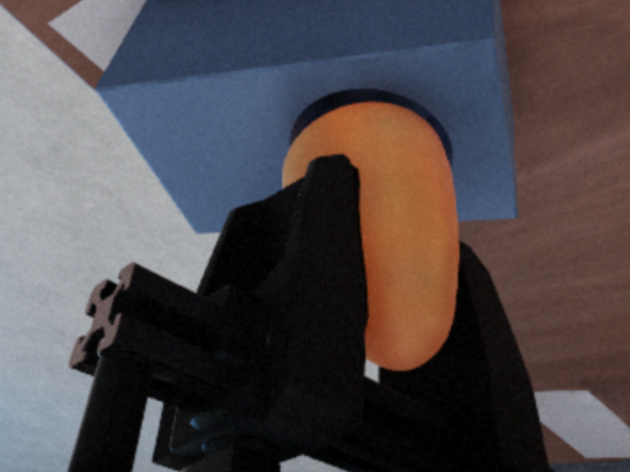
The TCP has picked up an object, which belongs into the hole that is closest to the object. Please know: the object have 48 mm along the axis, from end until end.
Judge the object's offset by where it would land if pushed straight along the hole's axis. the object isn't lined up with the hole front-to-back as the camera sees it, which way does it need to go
back, away from the camera

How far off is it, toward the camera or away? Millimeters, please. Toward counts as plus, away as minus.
+4.7 mm

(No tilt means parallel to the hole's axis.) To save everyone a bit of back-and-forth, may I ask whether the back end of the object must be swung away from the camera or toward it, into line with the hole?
Away
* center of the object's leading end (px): [364, 168]
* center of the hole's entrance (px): [370, 152]
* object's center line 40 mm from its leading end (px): [398, 323]
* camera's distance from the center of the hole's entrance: 15.2 cm
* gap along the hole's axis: 9.3 mm
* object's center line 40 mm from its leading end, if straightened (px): [336, 337]
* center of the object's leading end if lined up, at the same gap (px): [366, 182]
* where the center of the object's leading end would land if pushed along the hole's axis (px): [369, 137]
